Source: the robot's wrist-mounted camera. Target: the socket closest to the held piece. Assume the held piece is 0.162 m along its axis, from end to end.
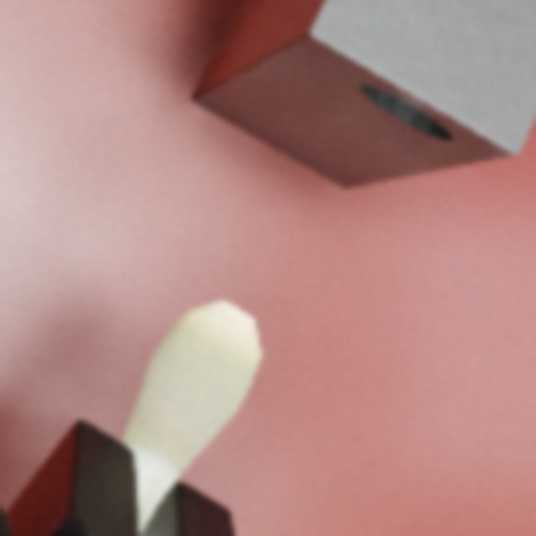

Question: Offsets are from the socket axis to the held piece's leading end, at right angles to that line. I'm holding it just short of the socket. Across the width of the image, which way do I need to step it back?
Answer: To the right.
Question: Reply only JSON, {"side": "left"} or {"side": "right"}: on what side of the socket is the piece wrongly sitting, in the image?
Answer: {"side": "left"}
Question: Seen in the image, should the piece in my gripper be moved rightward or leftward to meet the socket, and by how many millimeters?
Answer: Rightward, 7 mm
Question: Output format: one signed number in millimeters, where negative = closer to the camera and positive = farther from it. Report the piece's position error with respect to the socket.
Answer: 4
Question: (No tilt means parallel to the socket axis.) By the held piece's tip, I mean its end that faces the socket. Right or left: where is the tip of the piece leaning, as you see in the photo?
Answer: right
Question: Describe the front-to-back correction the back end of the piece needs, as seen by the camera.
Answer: Leaning toward the camera
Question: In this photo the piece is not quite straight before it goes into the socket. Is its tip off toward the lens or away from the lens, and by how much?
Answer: Toward the lens, 6°
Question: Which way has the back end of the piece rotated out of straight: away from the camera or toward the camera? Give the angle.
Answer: Away from the camera, 6°
